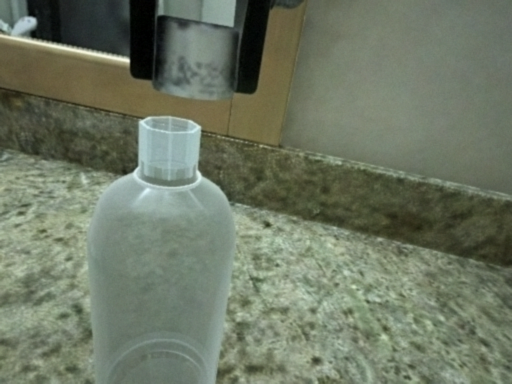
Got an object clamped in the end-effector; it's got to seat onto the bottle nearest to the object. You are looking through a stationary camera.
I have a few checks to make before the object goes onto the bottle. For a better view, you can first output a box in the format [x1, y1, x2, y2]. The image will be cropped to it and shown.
[80, 0, 290, 210]
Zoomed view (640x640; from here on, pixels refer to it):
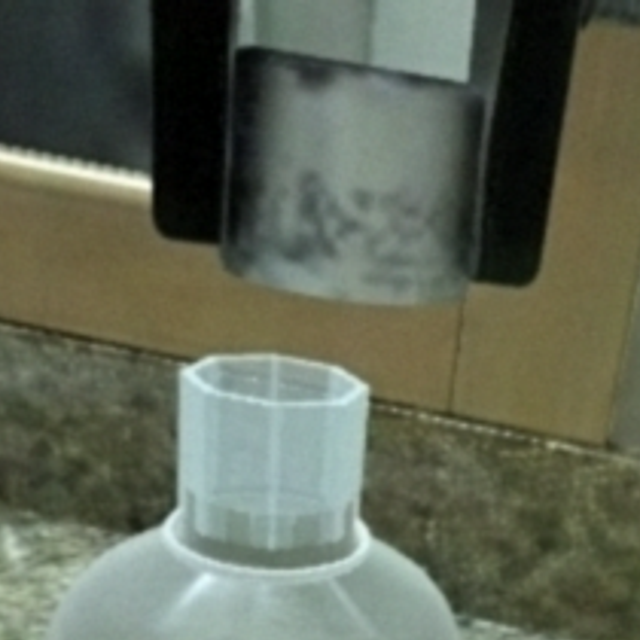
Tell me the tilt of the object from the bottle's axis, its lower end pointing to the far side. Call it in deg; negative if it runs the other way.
-1
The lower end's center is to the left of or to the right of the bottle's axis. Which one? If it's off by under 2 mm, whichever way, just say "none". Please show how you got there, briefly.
Lower end at (345, 276), bottle at (277, 377)
Gap along the axis ≈ 15.0 mm
Pushed straight on, it lands at (335, 401)
Its miss has a component of 60.0 px right
Scale that way ≈ 8.26 px/mm
Offset = 60.0 / 8.26 = 7.3 mm
=> right
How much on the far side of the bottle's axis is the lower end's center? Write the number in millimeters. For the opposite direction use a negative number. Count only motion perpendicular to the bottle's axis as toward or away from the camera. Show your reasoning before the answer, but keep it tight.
Lower end at (345, 276), bottle at (277, 377)
Gap along the axis ≈ 15.0 mm
Pushed straight on, it lands at (335, 401)
Its miss has a component of 17.0 px to the near side
Scale that way ≈ 2.36 px/mm
Offset = 17.0 / 2.36 = 7.2 mm
=> -7.2
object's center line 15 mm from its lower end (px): (356, 137)
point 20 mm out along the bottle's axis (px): (285, 213)
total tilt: 1°
